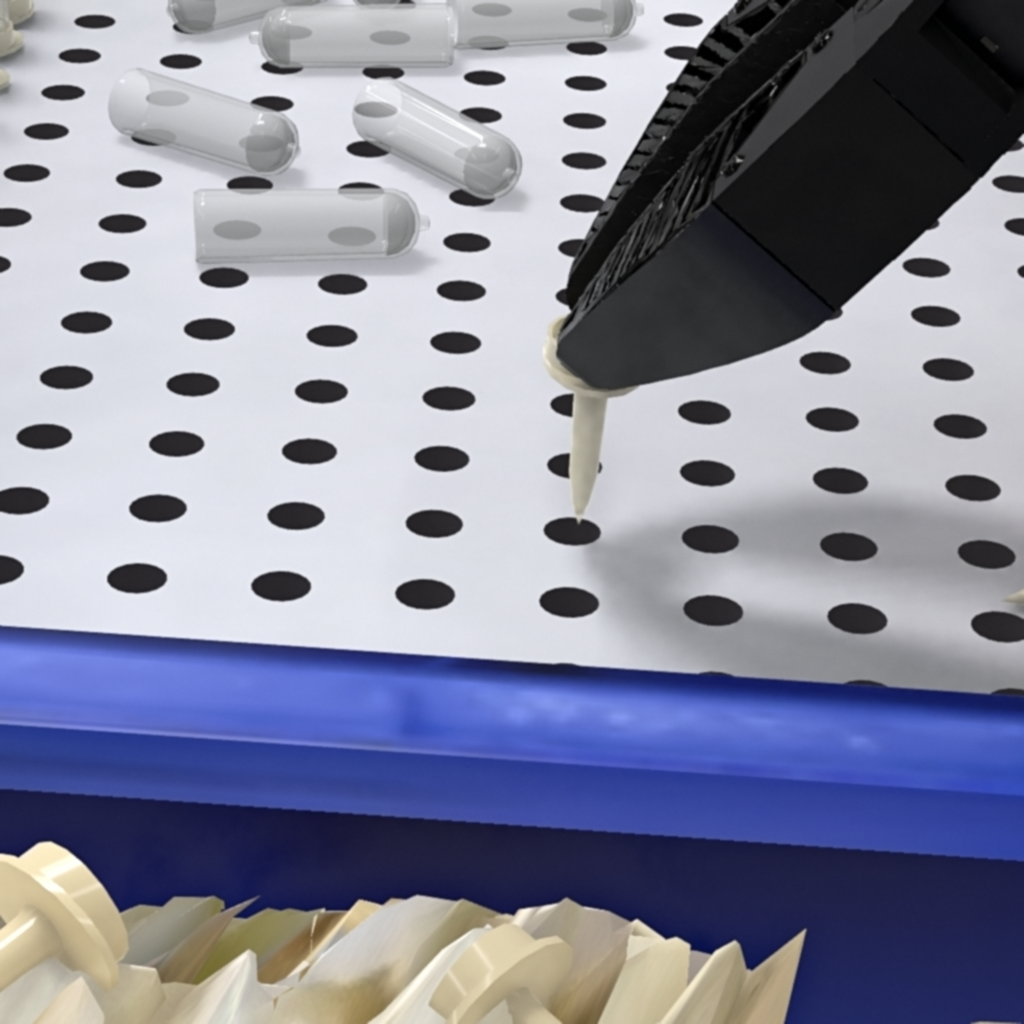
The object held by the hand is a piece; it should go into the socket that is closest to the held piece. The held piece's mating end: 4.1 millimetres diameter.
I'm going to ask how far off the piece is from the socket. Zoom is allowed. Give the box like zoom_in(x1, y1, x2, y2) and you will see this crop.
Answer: zoom_in(450, 360, 690, 600)
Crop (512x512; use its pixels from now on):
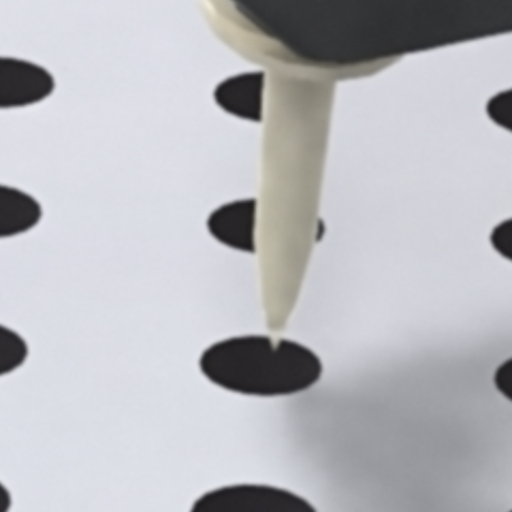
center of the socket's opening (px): (260, 365)
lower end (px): (274, 351)
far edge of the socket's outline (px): (262, 335)
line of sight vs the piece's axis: 58°
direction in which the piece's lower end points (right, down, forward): [-0.07, 0.85, 0.53]
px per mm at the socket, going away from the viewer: 5.9
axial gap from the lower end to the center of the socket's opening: 3 mm
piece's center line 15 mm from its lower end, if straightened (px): (284, 190)
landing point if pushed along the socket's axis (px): (272, 381)

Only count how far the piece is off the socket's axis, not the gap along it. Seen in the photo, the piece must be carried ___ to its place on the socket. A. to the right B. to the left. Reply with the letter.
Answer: B

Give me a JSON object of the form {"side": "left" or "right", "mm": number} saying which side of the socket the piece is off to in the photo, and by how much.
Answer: {"side": "right", "mm": 1}

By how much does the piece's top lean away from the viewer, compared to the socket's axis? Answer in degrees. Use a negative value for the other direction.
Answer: -3

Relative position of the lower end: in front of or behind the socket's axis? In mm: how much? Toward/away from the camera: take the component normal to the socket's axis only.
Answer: 3 mm in front

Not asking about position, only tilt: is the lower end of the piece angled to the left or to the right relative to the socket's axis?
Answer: left
